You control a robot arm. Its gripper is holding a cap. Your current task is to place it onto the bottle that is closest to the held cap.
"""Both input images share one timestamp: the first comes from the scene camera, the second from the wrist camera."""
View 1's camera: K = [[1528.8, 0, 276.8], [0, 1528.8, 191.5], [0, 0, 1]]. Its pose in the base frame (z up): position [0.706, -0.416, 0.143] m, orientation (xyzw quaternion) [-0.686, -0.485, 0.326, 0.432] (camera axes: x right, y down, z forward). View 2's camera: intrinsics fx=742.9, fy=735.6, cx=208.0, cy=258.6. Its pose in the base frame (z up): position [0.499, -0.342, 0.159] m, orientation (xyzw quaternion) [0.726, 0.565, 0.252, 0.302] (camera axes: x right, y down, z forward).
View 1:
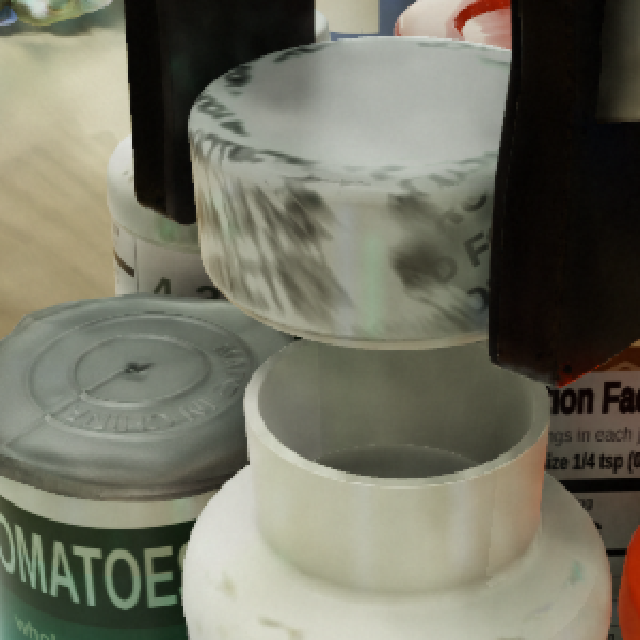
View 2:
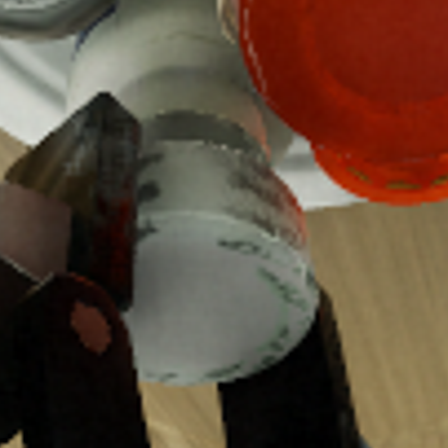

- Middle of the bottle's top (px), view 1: (396, 396)
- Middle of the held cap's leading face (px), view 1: (393, 258)
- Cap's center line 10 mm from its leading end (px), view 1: (392, 167)
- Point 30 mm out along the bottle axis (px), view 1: (397, 124)
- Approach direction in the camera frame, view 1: [0.03, 0.91, 0.41]
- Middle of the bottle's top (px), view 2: (184, 184)
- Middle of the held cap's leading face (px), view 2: (184, 229)
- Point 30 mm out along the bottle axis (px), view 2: (184, 315)
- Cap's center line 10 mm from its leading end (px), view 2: (183, 276)
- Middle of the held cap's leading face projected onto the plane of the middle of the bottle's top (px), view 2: (184, 172)
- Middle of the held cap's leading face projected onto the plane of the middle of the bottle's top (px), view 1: (393, 381)
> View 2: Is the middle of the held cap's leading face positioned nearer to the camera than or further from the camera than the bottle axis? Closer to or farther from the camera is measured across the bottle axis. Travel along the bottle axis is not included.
Nearer
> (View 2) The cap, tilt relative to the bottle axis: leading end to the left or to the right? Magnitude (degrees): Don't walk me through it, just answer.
0.7° right
